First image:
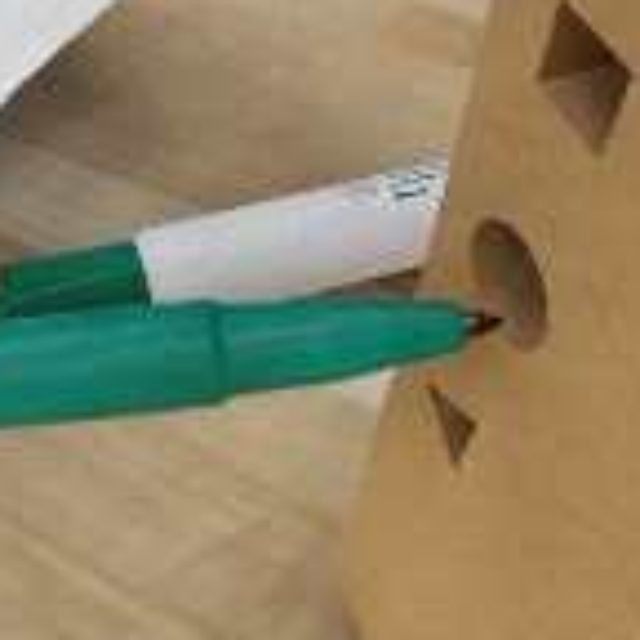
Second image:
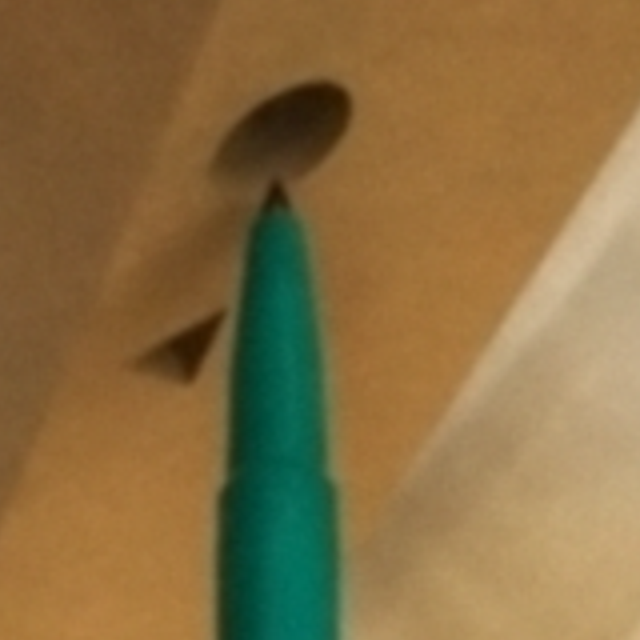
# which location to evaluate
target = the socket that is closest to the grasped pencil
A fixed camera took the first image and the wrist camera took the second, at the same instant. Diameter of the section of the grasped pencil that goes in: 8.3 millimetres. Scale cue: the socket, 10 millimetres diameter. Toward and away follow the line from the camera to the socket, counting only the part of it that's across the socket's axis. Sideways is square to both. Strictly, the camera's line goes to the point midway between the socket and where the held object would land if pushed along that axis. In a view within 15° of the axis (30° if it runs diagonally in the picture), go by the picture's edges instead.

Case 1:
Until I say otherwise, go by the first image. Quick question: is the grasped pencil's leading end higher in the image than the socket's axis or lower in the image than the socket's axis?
lower
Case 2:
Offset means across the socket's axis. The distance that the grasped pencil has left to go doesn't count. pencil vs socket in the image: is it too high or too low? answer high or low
low
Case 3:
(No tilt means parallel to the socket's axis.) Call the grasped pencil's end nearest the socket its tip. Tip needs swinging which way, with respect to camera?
Away from the camera.
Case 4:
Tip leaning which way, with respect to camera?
Toward the camera.
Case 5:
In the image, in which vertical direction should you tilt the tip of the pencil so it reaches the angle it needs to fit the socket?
Up
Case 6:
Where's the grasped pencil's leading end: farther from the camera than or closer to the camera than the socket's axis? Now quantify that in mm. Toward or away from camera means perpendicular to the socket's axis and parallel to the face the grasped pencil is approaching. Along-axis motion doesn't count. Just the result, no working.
farther, 2.4 mm
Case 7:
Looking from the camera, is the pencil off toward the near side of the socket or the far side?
Far side
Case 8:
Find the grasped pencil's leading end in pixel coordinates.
(501, 322)
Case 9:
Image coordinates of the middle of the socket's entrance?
(507, 285)
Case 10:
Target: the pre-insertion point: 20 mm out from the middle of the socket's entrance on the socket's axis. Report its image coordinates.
(260, 373)
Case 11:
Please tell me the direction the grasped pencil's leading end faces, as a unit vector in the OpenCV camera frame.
[0.98, -0.10, -0.18]
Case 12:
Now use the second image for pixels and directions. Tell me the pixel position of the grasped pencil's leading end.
(276, 179)
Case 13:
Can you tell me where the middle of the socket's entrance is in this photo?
(280, 142)
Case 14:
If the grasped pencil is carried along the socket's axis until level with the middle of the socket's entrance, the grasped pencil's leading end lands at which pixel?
(275, 177)
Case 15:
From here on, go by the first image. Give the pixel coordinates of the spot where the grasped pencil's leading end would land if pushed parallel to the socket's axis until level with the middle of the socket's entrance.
(504, 321)
